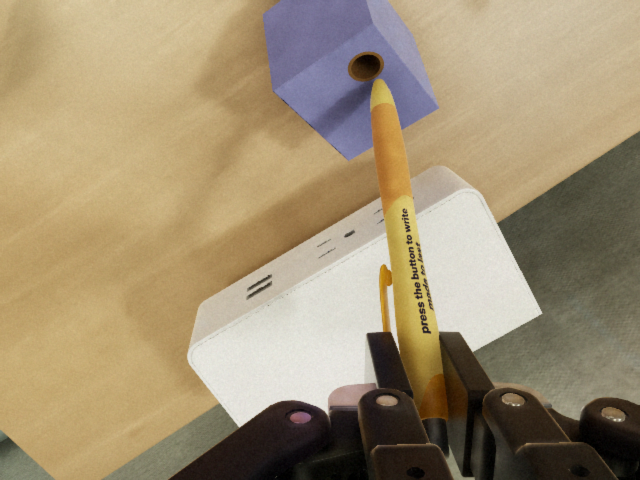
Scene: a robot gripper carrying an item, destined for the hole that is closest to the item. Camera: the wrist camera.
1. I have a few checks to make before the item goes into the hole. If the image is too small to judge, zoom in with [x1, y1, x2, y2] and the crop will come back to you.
[310, 30, 450, 170]
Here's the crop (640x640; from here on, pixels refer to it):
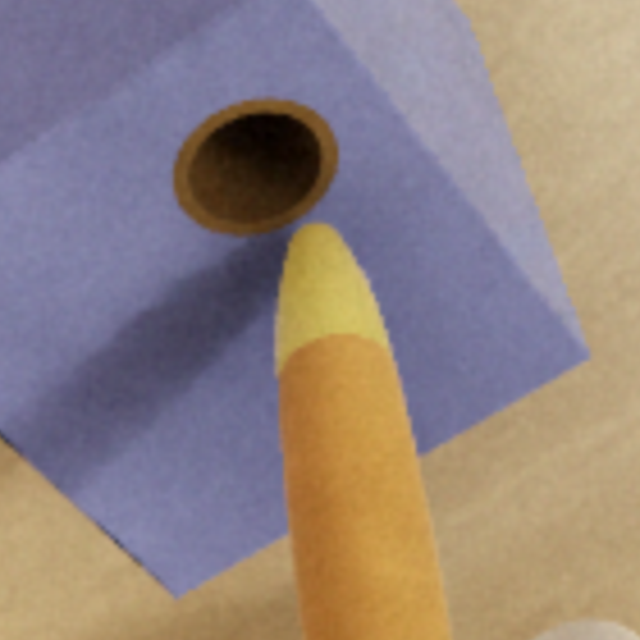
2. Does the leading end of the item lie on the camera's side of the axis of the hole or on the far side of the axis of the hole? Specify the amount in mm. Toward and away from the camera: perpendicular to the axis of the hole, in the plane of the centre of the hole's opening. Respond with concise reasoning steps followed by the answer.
Leading end at (314, 240), hole at (255, 168)
Gap along the axis ≈ 3.1 mm
Pushed straight in, it lands at (307, 215)
Its miss has a component of 60.9 px away from the camera
Scale that way ≈ 9.46 px/mm
Offset = 60.9 / 9.46 = 6.4 mm
So: far side, 6.4 mm
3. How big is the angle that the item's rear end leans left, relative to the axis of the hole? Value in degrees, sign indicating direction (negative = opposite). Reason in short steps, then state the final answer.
Leading end at (314, 240)
30 mm back along its center line: (354, 504)
If it were straight, that would be at (389, 498)
The difference has a component of 34.7 px left
At about 13.27 px/mm, that's 34.7 / 13.27 = 2.6 mm
Its rear end leans asin(2.6 / 30) = 5° that way, so its leading end points right
So: 5
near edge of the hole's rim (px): (240, 116)
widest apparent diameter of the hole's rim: 137 px
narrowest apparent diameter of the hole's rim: 106 px
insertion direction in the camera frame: [-0.13, -0.81, 0.57]
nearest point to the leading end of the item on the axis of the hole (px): (262, 193)
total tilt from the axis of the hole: 5 degrees
